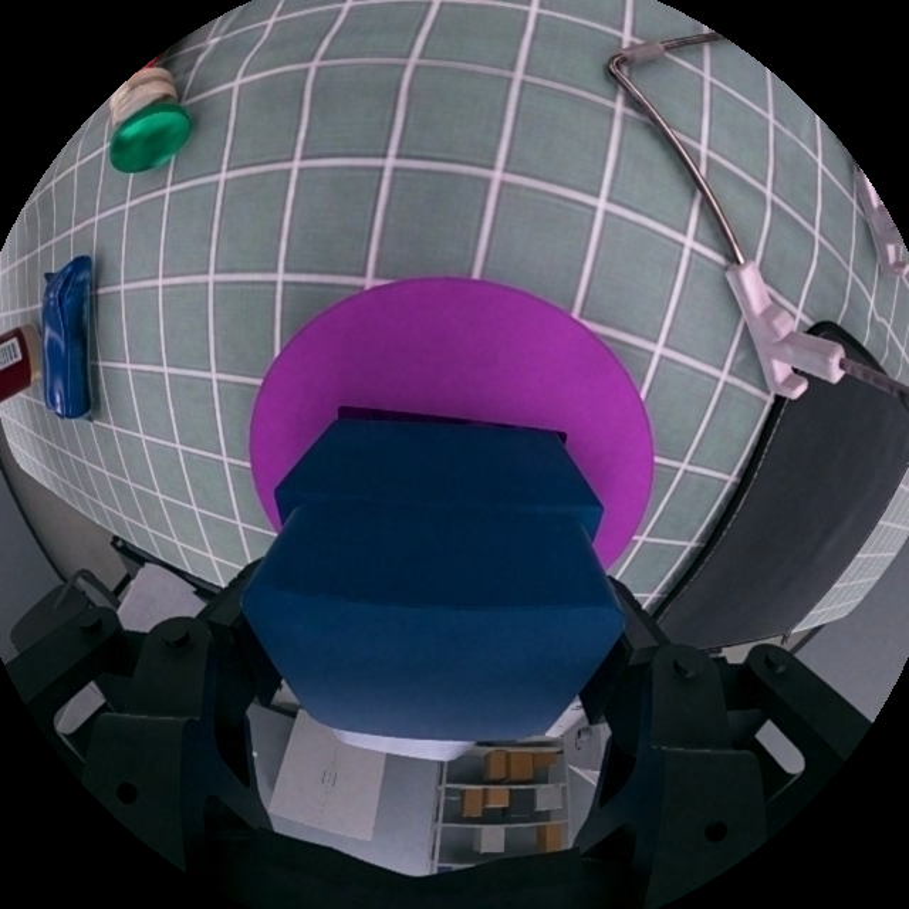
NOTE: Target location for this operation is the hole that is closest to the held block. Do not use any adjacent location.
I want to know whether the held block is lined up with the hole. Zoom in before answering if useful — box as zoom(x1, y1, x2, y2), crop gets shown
zoom(240, 300, 700, 760)
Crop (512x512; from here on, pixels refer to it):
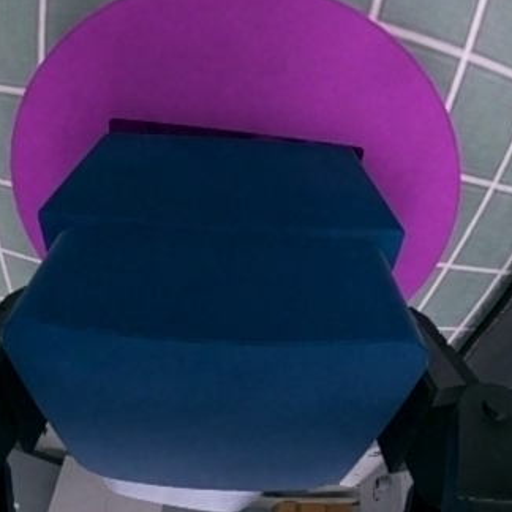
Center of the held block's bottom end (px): (221, 243)
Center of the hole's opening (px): (225, 235)
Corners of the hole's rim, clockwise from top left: (108, 117), (365, 147), (311, 317), (125, 294)
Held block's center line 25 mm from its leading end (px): (217, 306)
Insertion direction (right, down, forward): [0.07, -0.49, 0.87]
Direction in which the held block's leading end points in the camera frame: [0.00, -0.43, 0.90]
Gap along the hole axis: 0.46 cm
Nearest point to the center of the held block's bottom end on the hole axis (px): (223, 245)
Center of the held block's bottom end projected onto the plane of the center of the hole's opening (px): (223, 232)
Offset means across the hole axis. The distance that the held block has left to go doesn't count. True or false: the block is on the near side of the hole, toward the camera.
True
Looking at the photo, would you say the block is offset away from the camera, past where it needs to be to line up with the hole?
No
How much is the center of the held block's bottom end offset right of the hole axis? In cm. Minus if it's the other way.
-0.06
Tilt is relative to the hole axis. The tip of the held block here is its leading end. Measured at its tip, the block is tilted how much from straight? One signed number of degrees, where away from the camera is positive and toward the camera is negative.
+4°
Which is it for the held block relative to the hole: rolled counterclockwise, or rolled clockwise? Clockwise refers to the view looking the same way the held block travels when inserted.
Counterclockwise
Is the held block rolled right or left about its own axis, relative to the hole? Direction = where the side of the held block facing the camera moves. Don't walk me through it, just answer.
Left
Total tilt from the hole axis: 5 degrees
